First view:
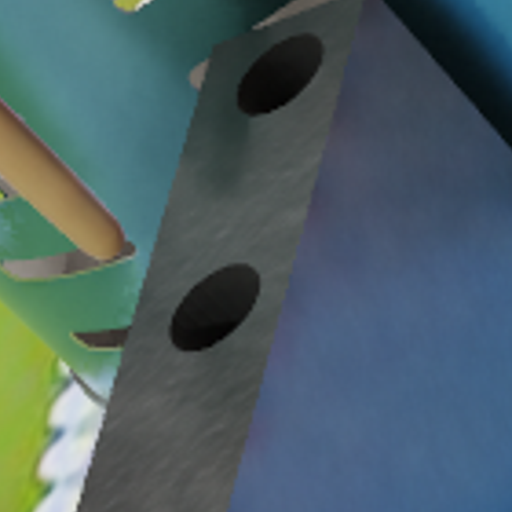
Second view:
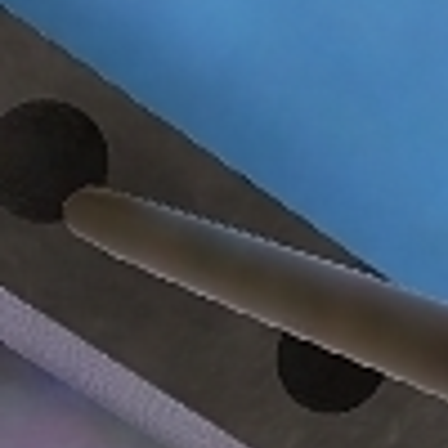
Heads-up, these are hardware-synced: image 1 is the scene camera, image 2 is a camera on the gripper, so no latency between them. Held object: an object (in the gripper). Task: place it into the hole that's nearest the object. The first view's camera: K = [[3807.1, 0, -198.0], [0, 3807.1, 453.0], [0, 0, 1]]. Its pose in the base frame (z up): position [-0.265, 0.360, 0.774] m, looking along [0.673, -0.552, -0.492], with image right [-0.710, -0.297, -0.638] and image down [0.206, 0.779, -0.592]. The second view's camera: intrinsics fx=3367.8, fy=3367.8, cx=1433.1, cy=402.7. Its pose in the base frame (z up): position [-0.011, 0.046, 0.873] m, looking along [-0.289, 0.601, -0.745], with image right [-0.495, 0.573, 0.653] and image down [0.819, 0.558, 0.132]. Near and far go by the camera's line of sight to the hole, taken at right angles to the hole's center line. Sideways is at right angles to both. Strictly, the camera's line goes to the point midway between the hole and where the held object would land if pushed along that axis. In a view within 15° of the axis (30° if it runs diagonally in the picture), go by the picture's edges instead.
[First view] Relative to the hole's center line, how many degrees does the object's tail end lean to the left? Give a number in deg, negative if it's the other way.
+1.0

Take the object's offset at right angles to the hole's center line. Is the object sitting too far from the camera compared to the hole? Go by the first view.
Yes

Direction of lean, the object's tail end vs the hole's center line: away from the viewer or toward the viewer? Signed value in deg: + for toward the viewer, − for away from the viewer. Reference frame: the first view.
-3.0

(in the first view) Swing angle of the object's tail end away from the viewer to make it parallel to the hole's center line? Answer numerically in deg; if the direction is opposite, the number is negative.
-3.0
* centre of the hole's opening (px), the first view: (214, 307)
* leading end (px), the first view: (116, 250)
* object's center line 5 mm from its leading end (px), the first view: (82, 217)
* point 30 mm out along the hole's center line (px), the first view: (21, 106)
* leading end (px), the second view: (82, 209)
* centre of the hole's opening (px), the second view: (46, 161)
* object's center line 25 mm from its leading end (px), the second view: (181, 246)
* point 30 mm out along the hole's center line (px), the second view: (178, 191)
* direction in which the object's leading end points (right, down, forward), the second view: [-0.61, -0.16, 0.77]
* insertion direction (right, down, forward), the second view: [-0.65, -0.13, 0.75]
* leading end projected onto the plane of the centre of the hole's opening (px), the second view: (35, 197)
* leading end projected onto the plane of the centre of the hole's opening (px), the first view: (187, 324)

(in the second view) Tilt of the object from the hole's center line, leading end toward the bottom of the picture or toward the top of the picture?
up

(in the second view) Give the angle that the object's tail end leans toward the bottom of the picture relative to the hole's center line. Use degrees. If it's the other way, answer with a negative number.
+2.0
